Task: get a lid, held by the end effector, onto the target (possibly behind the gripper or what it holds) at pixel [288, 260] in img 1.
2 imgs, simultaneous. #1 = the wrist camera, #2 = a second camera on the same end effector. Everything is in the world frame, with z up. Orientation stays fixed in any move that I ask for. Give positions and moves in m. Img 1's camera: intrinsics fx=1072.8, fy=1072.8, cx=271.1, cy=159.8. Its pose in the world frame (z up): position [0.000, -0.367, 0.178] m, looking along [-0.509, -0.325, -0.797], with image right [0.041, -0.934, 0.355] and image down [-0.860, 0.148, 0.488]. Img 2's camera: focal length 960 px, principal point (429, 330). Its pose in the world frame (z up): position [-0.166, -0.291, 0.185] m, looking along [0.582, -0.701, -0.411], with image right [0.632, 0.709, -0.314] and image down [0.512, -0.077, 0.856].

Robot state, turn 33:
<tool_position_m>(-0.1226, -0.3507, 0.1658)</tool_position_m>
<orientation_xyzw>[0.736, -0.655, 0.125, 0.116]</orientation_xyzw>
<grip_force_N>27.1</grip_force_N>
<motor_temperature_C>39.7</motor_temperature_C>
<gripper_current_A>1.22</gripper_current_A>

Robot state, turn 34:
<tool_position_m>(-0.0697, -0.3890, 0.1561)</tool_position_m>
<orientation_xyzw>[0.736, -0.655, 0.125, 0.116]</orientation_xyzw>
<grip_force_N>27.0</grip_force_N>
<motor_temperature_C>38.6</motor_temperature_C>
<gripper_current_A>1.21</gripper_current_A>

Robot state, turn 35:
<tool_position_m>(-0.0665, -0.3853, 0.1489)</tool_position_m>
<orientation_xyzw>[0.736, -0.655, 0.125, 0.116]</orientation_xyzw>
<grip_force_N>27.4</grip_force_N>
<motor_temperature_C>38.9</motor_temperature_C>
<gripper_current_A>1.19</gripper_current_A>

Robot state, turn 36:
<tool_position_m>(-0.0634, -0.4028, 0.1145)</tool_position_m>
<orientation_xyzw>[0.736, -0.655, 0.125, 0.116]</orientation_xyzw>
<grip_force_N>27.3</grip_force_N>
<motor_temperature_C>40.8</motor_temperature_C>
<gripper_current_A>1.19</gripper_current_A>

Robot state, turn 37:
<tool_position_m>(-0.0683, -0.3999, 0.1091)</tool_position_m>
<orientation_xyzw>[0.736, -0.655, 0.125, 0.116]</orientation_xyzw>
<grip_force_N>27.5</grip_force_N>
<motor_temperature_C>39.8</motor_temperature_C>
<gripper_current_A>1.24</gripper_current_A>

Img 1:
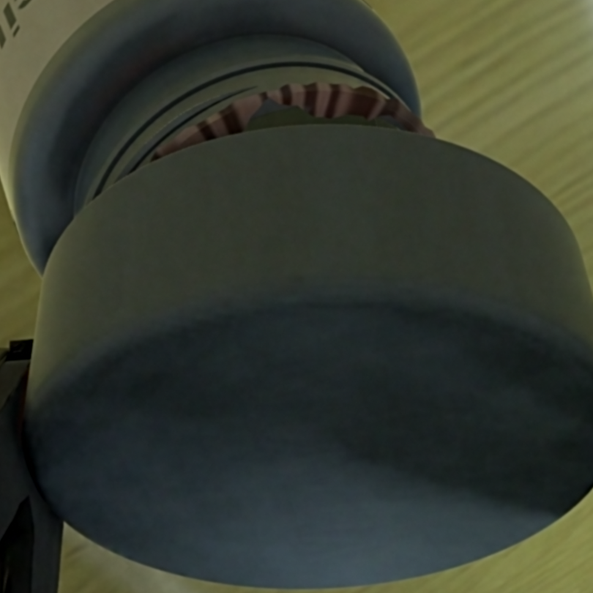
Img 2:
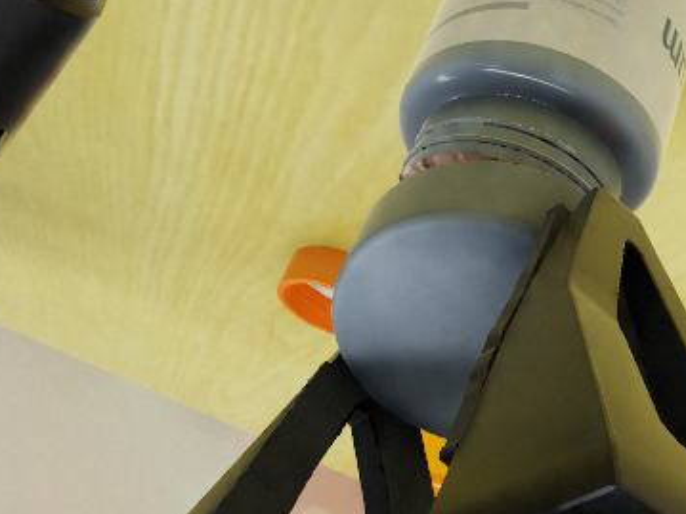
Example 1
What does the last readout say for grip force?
27.5 N

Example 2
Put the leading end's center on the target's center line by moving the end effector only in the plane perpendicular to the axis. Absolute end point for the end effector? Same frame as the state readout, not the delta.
(-0.0701, -0.4020, 0.1091)

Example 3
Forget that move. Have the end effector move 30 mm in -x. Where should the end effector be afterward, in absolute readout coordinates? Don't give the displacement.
(-0.0983, -0.3999, 0.1091)
